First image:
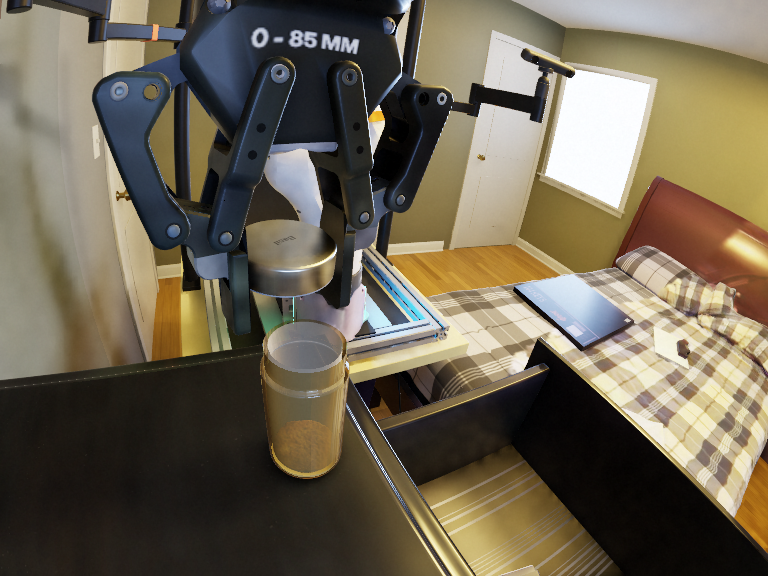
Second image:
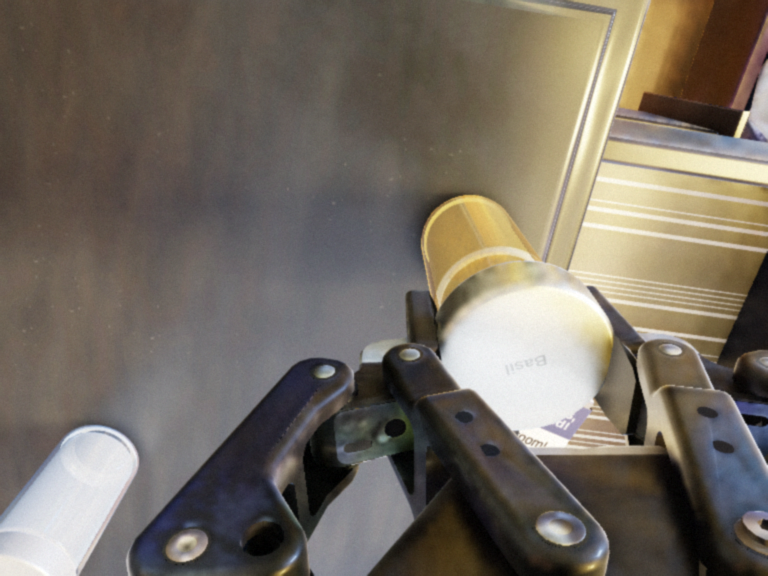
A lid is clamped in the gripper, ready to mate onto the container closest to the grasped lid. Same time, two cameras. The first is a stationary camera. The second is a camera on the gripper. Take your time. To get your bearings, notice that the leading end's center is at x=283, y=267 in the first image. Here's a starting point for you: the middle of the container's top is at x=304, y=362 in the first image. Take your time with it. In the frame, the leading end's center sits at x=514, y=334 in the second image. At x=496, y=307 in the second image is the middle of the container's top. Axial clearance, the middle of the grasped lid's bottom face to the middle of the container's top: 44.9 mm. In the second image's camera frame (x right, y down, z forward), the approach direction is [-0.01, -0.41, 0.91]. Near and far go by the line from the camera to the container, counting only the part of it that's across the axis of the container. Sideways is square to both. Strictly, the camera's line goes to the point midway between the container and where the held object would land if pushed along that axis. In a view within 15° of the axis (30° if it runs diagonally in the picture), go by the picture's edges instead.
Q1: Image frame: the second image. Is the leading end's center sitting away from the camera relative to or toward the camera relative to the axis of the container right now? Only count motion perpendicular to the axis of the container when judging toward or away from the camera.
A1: Toward
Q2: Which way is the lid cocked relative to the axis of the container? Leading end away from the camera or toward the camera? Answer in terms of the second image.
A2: Toward
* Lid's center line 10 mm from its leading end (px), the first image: x=284, y=247
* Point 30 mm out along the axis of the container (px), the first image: x=305, y=310
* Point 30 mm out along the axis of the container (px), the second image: x=515, y=350
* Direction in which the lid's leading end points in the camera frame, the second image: [-0.01, -0.48, 0.88]
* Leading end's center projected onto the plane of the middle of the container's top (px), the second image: x=485, y=271
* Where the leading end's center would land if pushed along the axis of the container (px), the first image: x=284, y=348
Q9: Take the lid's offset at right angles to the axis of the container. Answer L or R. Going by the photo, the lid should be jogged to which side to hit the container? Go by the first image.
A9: R
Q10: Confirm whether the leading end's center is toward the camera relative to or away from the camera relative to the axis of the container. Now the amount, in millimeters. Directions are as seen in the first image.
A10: Away, 10.4 mm
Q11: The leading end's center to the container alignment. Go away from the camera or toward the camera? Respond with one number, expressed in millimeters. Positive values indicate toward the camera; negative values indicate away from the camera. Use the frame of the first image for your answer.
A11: +10.4
